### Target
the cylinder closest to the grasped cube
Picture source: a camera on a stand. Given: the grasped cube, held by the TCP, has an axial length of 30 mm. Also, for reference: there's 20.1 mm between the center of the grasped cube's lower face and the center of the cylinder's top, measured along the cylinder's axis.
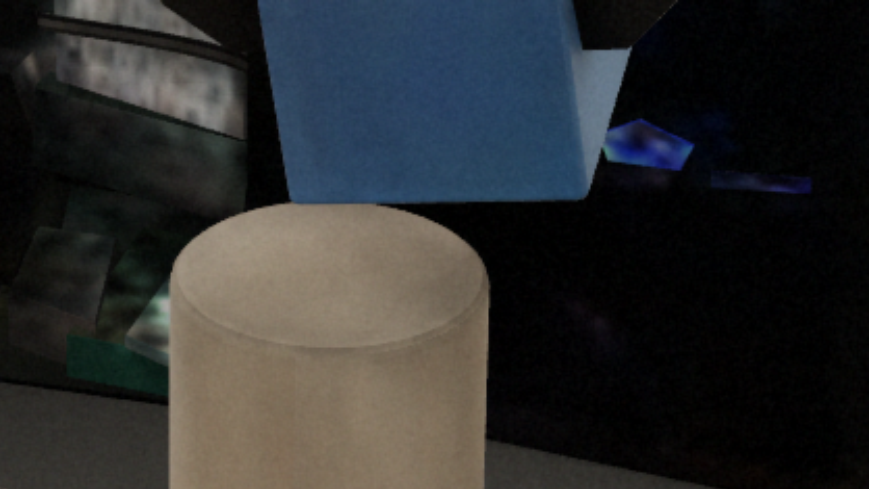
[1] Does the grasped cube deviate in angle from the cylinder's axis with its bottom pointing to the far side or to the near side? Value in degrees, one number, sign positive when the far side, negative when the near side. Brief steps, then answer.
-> If it were straight, the grasped cube would be seen about 63° from end-on
It's seen about 60° from end-on
Its upper end leans 63 - 60 = 3° to the near side, so its bottom points to the far side
Answer: 3
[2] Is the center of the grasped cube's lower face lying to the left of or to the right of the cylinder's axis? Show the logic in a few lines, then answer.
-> Bottom at [464, 122], cylinder at [329, 271]
Gap along the axis ≈ 20.1 mm
Pushed straight on, it lands at [459, 317]
Its miss has a component of 131.0 px right
Scale that way ≈ 10.86 px/mm
Offset = 131.0 / 10.86 = 12.1 mm
Answer: Right
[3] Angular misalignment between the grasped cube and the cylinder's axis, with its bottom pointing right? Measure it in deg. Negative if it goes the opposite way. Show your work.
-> Bottom at [464, 122]
10 mm back along its center line: [450, 26]
If it were straight, that would be at [467, 22]
The difference has a component of 16.5 px left
At about 11.23 px/mm, that's 16.5 / 11.23 = 1.5 mm
Its upper end leans asin(1.5 / 10) = 9° that way, so its bottom points right
Answer: 9
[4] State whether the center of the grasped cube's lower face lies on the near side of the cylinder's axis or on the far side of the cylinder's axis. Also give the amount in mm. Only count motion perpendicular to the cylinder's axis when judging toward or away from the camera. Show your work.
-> Bottom at [464, 122], cylinder at [329, 271]
Gap along the axis ≈ 20.1 mm
Pushed straight on, it lands at [459, 317]
Its miss has a component of 44.2 px to the near side
Scale that way ≈ 5.25 px/mm
Offset = 44.2 / 5.25 = 8.4 mm
Answer: Near side, 8.4 mm
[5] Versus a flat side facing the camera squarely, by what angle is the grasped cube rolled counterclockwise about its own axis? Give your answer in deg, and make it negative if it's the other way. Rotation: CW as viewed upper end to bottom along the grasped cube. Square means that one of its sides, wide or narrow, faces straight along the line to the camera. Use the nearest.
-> -14
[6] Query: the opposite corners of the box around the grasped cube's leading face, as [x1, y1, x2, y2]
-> [288, 38, 636, 208]
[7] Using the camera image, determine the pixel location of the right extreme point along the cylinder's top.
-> [490, 274]
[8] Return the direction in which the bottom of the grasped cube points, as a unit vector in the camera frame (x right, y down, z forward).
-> [0.16, 0.83, 0.54]
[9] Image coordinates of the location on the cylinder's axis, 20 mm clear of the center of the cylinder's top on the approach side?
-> [332, 78]
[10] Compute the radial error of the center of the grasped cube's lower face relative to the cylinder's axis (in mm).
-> 14.7 mm
